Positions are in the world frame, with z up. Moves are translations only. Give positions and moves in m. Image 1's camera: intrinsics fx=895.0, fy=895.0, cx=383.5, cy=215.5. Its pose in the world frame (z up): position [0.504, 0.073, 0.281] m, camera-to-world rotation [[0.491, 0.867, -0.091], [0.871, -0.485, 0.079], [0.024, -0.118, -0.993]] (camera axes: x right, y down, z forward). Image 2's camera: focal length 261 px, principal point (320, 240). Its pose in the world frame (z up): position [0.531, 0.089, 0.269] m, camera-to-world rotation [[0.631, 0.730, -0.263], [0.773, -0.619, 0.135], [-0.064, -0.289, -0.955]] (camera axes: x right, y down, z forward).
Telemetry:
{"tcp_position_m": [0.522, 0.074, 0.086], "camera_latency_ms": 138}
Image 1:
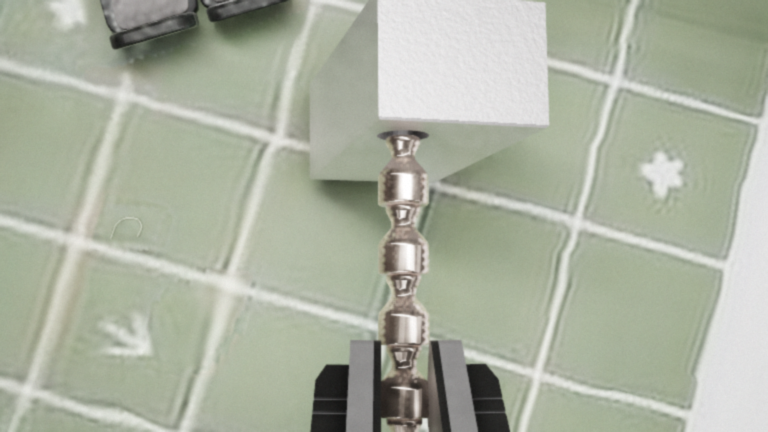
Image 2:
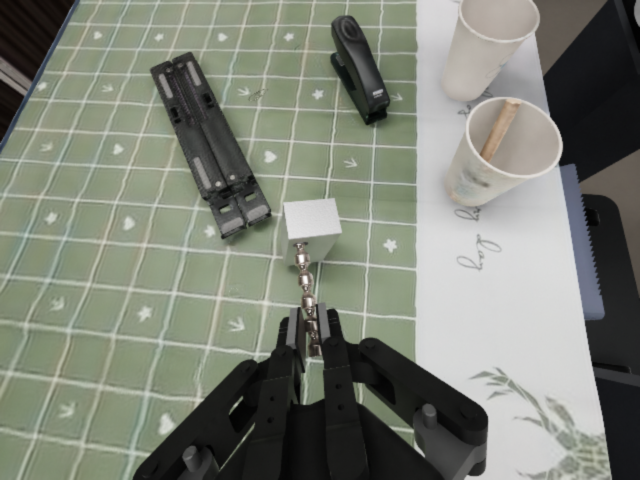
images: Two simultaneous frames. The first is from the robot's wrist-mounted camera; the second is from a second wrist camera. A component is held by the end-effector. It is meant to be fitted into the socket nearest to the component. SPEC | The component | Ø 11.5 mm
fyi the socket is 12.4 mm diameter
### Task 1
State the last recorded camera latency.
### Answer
138 ms
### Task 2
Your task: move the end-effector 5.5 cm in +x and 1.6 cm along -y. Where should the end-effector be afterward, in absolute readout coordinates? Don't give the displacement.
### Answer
[0.577, 0.058, 0.086]
